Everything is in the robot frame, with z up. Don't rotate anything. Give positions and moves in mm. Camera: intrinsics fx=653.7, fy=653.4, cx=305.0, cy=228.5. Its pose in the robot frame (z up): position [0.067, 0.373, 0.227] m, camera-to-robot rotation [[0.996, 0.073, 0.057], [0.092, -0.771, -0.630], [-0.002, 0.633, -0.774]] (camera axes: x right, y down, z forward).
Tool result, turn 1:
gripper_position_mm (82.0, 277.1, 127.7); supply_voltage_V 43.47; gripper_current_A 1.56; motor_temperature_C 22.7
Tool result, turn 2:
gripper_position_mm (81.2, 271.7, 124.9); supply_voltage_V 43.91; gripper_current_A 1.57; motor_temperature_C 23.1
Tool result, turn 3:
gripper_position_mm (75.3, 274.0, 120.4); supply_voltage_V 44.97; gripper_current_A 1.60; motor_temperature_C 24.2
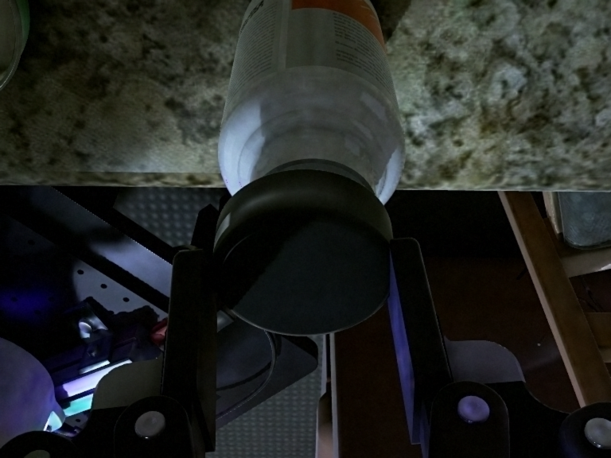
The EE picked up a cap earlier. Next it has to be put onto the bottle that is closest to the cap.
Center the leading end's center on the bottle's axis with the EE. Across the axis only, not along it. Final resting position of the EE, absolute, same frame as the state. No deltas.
(77.2, 274.3, 120.4)

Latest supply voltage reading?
44.97 V
